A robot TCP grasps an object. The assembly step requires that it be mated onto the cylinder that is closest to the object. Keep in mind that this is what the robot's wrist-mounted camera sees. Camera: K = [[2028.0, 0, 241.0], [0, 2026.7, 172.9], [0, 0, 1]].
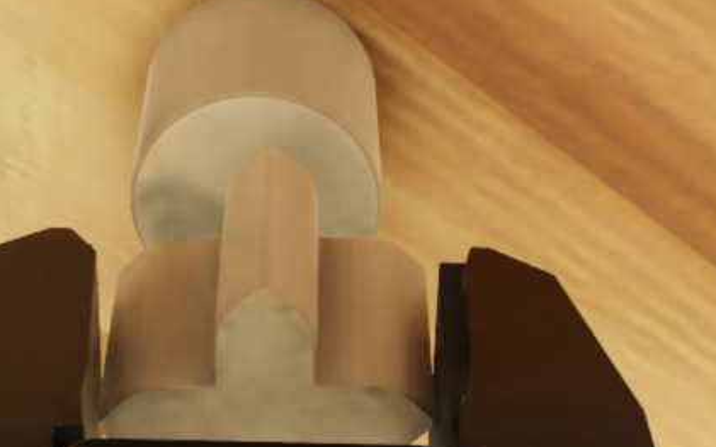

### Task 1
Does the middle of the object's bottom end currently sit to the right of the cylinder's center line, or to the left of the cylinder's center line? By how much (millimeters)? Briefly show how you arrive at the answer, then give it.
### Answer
Leading end at (271, 273), cylinder at (255, 206)
Gap along the axis ≈ 13.6 mm
Pushed straight on, it lands at (273, 211)
Its miss has a component of 17.8 px right
Scale that way ≈ 8.76 px/mm
Offset = 17.8 / 8.76 = 2.0 mm
Final answer: right, 2.0 mm

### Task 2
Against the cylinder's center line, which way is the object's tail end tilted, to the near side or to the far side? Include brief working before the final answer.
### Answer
Leading end at (271, 273)
20 mm back along its center line: (265, 395)
If it were straight, that would be at (267, 379)
The difference has a component of 16.8 px to the far side
At about 8.26 px/mm, that's 16.8 / 8.26 = 2.0 mm
Its tail end leans asin(2.0 / 20) = 6° that way, so its leading end points to the near side
Final answer: far side
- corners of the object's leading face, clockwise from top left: (110, 276), (271, 139), (432, 271), (270, 396)
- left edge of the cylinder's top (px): (128, 201)
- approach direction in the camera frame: [0.03, -0.48, 0.88]
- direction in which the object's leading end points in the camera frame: [0.04, -0.57, 0.82]
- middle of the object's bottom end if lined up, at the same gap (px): (252, 268)
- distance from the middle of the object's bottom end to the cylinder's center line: 2.1 mm
